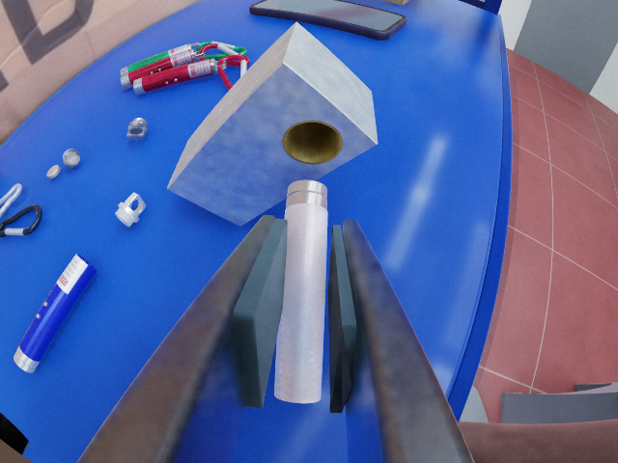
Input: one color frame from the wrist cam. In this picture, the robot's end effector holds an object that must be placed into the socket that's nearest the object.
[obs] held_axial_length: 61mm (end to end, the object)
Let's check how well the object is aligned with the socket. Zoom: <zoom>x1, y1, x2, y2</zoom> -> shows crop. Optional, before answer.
<zoom>110, 60, 420, 370</zoom>
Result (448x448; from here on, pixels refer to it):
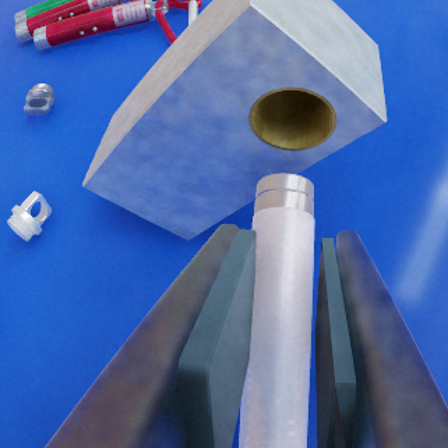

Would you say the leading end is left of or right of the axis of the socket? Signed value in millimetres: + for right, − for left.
-0.1

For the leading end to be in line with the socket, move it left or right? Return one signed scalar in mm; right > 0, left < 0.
+0.1

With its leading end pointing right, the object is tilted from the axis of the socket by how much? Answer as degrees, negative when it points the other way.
-1

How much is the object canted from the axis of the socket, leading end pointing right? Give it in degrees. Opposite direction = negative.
-1

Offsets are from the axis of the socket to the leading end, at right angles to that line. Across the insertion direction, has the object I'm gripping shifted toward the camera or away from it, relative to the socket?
It has shifted away from the camera.

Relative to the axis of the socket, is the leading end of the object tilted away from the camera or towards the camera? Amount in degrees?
Towards, 13 degrees

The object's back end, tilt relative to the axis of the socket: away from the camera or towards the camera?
Away

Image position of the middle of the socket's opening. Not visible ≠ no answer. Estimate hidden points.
[292, 121]

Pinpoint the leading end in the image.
[285, 180]

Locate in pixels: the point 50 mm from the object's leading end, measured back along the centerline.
[266, 429]

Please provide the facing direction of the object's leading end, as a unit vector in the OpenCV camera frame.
[0.07, -0.95, 0.31]

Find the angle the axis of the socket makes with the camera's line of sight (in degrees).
43 degrees

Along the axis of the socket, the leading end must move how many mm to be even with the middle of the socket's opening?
7.5 mm

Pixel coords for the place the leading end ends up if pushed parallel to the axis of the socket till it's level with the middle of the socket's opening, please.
[288, 154]

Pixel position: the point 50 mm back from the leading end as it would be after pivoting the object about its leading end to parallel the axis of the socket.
[260, 428]

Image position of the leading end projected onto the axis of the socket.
[289, 147]
